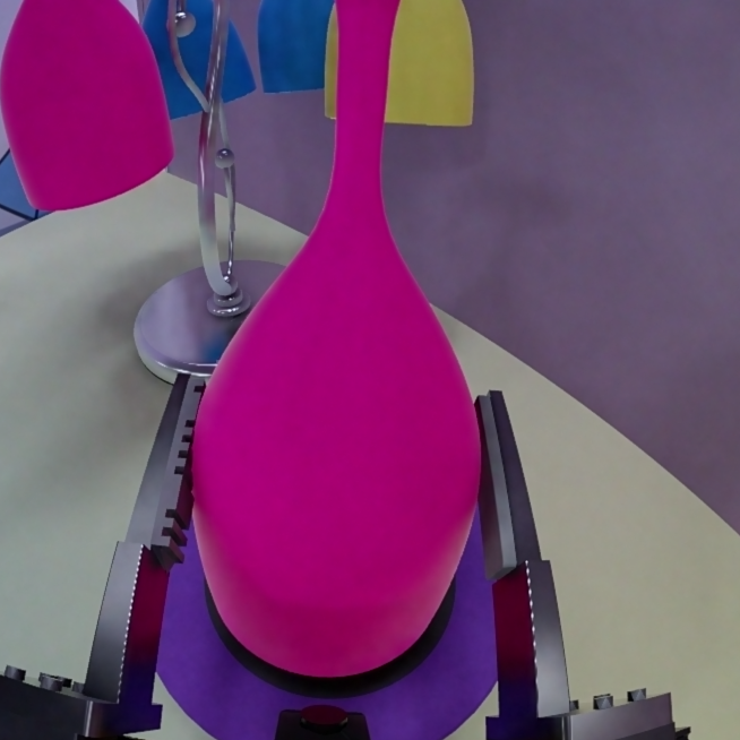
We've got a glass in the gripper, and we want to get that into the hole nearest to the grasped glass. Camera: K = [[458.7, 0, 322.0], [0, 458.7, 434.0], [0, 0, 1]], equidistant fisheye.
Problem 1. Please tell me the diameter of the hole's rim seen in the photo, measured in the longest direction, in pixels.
215
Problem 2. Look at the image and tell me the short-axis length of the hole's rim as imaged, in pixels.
196
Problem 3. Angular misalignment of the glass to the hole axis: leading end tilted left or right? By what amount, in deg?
0°
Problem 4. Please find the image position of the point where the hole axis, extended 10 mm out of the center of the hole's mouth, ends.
(331, 561)
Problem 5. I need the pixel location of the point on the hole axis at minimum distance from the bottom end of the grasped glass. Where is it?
(332, 554)
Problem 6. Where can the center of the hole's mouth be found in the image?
(330, 572)
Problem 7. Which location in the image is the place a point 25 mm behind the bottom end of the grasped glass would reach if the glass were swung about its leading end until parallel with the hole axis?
(328, 533)
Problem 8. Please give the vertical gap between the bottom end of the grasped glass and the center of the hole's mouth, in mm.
16.4
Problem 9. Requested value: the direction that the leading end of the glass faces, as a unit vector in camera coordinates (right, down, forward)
[-0.03, 0.72, 0.69]
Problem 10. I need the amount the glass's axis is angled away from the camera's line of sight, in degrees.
30
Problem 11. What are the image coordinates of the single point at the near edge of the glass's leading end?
(317, 677)
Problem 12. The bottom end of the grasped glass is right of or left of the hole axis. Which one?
Left
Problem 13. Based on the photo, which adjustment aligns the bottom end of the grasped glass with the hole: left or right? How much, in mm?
1.7 mm right
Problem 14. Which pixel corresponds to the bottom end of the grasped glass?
(326, 566)
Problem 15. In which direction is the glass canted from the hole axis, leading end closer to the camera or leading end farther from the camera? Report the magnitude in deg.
7° closer
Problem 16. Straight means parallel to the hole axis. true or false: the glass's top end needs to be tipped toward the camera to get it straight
true
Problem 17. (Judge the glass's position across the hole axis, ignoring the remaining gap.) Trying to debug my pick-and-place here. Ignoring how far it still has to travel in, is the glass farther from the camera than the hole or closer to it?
Closer
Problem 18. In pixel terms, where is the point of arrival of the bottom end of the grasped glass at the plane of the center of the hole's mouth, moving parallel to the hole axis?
(325, 582)
